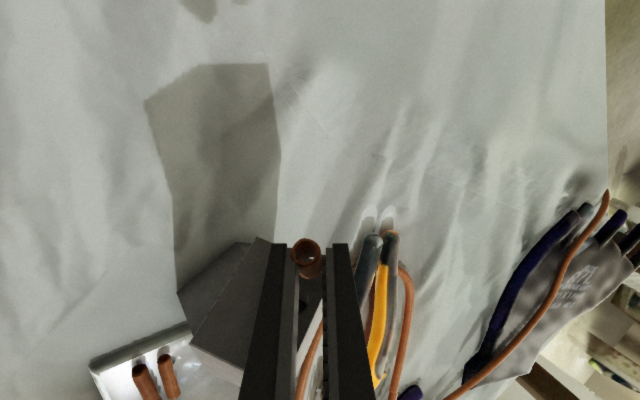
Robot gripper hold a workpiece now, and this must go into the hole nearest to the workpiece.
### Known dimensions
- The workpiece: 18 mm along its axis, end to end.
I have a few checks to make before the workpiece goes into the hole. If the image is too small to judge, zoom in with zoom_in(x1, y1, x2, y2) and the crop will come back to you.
zoom_in(240, 180, 400, 340)
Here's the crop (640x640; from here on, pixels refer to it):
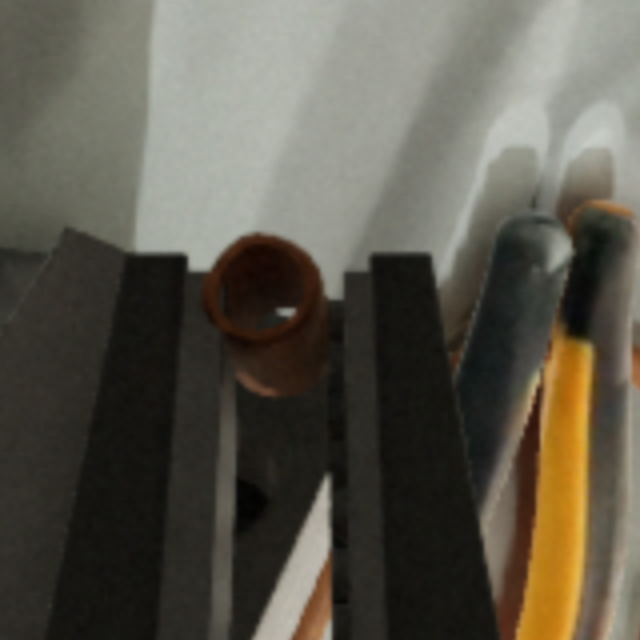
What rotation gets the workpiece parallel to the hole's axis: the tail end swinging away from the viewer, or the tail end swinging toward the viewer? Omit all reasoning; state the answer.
away
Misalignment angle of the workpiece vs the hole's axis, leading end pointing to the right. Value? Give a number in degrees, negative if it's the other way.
8
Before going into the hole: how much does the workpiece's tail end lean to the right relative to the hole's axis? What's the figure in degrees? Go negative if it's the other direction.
-8
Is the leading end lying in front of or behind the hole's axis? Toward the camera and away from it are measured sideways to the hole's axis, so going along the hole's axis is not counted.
behind
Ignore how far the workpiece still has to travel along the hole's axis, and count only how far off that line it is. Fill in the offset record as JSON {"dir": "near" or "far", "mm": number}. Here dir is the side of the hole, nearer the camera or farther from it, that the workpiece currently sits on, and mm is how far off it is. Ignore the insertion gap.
{"dir": "far", "mm": 2.5}
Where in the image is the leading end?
[287, 348]
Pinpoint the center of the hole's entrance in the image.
[214, 483]
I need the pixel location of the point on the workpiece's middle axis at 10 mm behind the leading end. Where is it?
[273, 315]
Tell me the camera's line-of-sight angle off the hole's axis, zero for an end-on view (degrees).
22
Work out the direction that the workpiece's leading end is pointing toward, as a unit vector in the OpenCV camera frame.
[0.08, 0.41, 0.91]
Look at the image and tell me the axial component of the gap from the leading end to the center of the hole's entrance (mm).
22.6
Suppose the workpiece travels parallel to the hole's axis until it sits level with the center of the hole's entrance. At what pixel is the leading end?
[276, 461]
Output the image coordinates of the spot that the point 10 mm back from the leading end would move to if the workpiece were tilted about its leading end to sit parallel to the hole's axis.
[292, 286]
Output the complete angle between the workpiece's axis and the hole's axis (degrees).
16
